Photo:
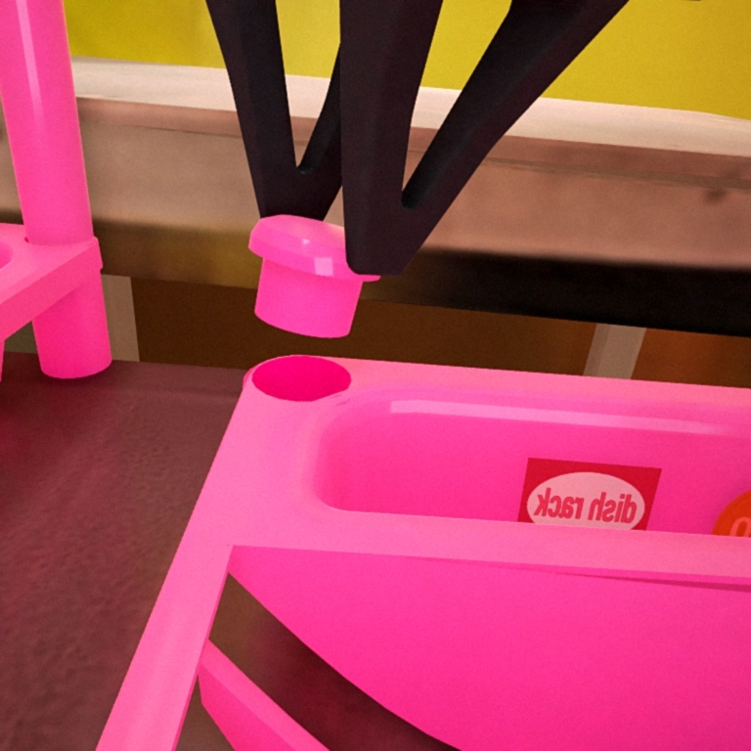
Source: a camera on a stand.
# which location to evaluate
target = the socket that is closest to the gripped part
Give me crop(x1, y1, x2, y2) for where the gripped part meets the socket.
crop(170, 170, 490, 490)
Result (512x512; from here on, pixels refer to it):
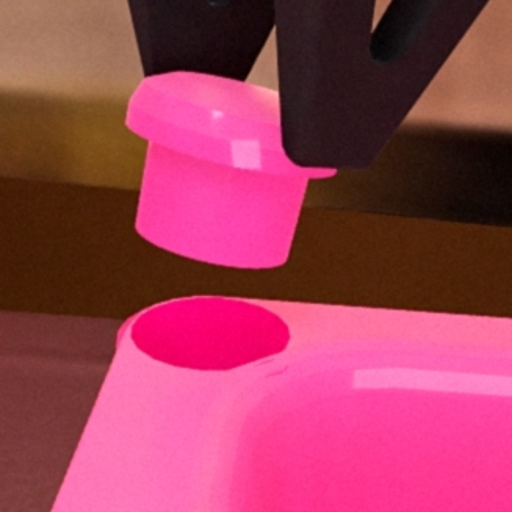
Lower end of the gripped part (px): (212, 240)
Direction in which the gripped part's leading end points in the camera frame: [-0.24, 0.91, 0.33]

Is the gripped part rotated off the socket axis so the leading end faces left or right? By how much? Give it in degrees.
10 degrees left

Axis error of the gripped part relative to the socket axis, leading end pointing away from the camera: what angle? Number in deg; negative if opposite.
-7

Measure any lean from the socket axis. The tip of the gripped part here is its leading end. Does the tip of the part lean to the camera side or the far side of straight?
It leans to the camera side, by 7°.
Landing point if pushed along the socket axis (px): (210, 332)
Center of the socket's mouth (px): (211, 332)
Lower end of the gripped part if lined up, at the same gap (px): (213, 240)
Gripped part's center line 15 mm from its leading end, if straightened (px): (215, 138)
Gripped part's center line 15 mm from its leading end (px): (234, 138)
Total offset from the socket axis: 0 mm
